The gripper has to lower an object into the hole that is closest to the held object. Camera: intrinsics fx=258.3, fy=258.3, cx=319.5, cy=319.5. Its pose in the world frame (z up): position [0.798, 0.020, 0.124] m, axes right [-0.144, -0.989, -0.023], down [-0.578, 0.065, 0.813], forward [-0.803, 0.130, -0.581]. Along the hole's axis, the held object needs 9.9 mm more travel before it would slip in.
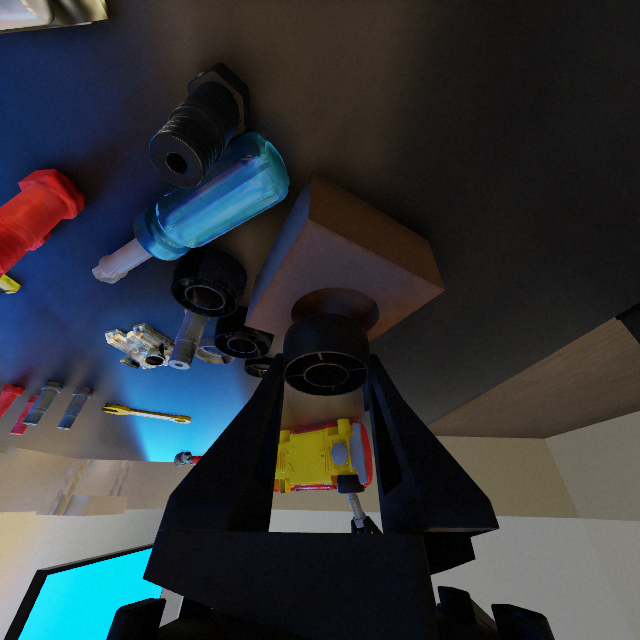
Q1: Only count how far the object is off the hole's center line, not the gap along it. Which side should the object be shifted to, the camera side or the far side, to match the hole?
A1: The camera side, 9.1 mm.

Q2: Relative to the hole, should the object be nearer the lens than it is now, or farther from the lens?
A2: Nearer

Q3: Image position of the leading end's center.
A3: x=326, y=340

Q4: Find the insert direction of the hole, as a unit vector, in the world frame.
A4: [0.00, 0.00, -1.00]

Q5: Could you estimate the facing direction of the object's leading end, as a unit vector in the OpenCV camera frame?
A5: [0.01, -0.74, 0.68]

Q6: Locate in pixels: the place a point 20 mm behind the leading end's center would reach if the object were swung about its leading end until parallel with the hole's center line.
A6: x=325, y=373

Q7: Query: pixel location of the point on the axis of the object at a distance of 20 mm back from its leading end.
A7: x=326, y=371

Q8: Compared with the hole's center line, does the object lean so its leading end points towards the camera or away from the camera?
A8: away

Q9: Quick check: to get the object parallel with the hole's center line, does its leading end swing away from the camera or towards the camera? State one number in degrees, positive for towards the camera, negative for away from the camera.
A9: 7

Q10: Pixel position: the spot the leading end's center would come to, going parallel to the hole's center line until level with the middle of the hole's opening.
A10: x=326, y=326

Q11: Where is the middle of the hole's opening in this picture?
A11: x=334, y=317
